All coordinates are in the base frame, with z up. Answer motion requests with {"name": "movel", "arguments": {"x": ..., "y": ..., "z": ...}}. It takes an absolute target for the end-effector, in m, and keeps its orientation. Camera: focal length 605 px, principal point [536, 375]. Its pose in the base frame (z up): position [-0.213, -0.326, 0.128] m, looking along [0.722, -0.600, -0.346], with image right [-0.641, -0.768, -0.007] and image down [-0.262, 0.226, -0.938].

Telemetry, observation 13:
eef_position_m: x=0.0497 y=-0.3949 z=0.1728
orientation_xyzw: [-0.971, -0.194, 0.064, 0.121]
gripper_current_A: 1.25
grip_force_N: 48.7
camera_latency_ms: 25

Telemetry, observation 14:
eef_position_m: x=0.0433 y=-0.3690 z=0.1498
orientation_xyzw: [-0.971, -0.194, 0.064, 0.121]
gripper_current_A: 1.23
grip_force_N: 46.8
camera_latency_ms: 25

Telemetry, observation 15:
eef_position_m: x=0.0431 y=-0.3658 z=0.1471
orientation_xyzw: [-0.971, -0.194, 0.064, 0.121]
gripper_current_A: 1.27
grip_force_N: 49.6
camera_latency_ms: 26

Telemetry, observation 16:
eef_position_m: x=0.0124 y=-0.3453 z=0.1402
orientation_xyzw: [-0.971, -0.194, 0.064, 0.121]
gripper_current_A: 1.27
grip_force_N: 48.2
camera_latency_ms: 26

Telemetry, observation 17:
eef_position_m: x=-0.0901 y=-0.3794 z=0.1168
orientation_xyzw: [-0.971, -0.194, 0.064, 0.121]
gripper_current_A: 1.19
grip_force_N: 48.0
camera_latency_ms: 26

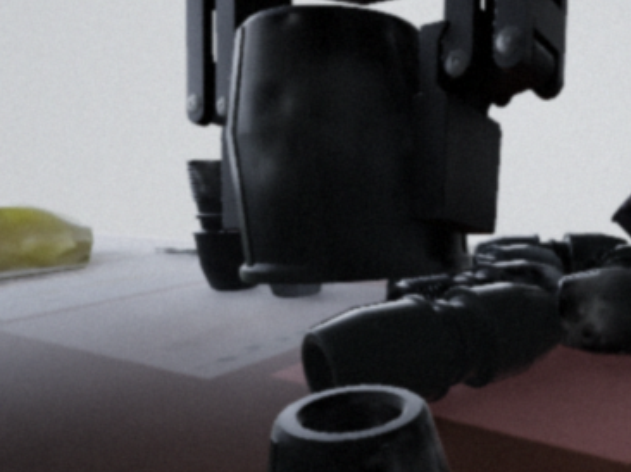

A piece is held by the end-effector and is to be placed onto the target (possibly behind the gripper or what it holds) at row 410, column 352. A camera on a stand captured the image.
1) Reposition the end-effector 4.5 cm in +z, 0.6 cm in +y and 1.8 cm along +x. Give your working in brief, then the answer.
Now at x=-0.0901 y=-0.3794 z=0.1168
Move by x=0.0180 y=0.0060 z=0.0450
x: -0.0901 + 0.0180 = -0.0721
y: -0.3794 + 0.0060 = -0.3734
z: 0.1168 + 0.0450 = 0.1618
Final answer: {"name": "movel", "arguments": {"x": -0.0721, "y": -0.3734, "z": 0.1618}}

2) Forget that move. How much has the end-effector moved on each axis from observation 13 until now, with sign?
x=-0.1398 y=0.0155 z=-0.0560

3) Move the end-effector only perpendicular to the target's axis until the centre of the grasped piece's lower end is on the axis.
{"name": "movel", "arguments": {"x": -0.0866, "y": -0.3750, "z": 0.1168}}
